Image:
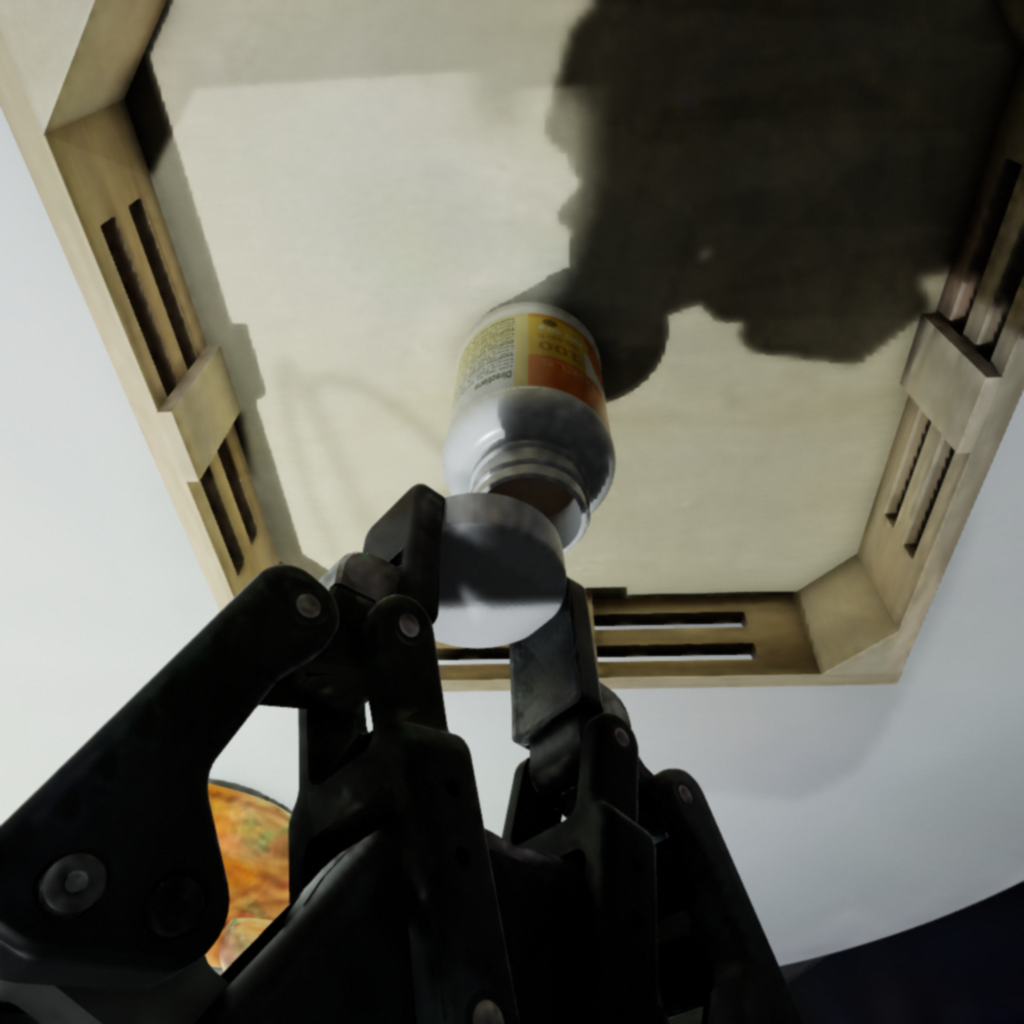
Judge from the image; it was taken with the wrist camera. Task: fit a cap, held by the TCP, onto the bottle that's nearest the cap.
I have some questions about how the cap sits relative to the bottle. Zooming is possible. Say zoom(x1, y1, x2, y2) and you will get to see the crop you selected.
zoom(290, 280, 680, 670)
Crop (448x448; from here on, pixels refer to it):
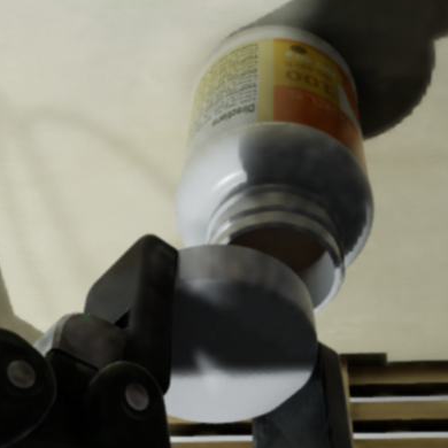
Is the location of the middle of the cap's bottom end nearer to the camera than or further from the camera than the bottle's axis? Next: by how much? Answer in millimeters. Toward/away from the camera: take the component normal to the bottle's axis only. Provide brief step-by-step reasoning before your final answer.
Leading end at [216, 320], bottle at [274, 276]
Gap along the axis ≈ 39.0 mm
Pushed straight on, it lands at [225, 213]
Its miss has a component of 61.6 px nearer to the camera
Scale that way ≈ 3.15 px/mm
Offset = 61.6 / 3.15 = 19.6 mm
So: 19.6 mm nearer
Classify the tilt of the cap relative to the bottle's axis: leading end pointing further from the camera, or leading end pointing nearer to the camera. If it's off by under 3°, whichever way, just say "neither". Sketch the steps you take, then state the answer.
Leading end at [216, 320]
10 mm back along its center line: [217, 354]
If it were straight, that would be at [214, 354]
The difference has a component of 0.1 px further from the camera
At about 3.57 px/mm, that's 0.1 / 3.57 = 0.0 mm
Its tail end leans asin(0.0 / 10) = 0° that way
So: neither
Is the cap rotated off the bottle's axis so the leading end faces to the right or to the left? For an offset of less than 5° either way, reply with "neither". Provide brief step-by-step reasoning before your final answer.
Leading end at [216, 320]
10 mm back along its center line: [217, 354]
If it were straight, that would be at [214, 354]
The difference has a component of 3.2 px to the right
At about 5.0 px/mm, that's 3.2 / 5.0 = 0.6 mm
Its tail end leans asin(0.6 / 10) = 3° that way, so its leading end points to the left
So: neither
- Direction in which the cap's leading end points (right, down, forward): [-0.05, -0.63, 0.78]
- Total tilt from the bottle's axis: 4°
